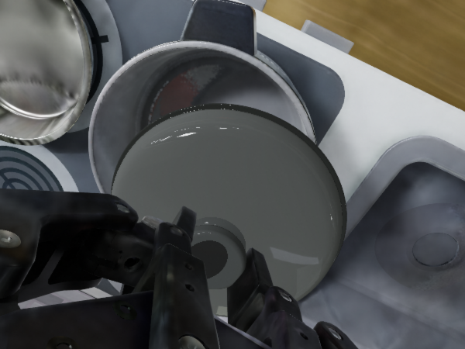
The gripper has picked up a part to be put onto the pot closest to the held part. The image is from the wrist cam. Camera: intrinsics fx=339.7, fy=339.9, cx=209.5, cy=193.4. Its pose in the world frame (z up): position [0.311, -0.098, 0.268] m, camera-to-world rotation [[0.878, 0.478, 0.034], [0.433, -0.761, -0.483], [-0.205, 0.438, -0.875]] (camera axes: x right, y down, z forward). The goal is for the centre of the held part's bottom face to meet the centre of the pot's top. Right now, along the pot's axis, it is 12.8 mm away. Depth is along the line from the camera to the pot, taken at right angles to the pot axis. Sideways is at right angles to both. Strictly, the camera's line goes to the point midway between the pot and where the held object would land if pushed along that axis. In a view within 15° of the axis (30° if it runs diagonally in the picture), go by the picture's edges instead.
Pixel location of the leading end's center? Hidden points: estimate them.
(222, 220)
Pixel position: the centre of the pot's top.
(195, 168)
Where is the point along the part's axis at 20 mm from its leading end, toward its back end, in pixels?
(214, 242)
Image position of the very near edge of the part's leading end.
(276, 115)
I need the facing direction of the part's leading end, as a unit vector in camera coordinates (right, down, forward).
[0.20, -0.46, 0.87]
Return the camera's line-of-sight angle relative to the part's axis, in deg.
33
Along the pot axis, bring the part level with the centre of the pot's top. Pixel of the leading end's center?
(226, 208)
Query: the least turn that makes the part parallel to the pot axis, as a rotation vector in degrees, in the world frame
[-1, -1, 0]
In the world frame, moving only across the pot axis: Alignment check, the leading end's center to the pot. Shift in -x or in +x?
-x
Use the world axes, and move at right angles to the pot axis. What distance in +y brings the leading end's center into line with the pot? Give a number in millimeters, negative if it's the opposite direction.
12.5
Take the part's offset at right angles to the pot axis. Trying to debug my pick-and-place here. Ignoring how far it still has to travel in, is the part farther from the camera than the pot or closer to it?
Farther
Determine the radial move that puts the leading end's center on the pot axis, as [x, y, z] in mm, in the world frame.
[-25.1, 12.5, 0.0]
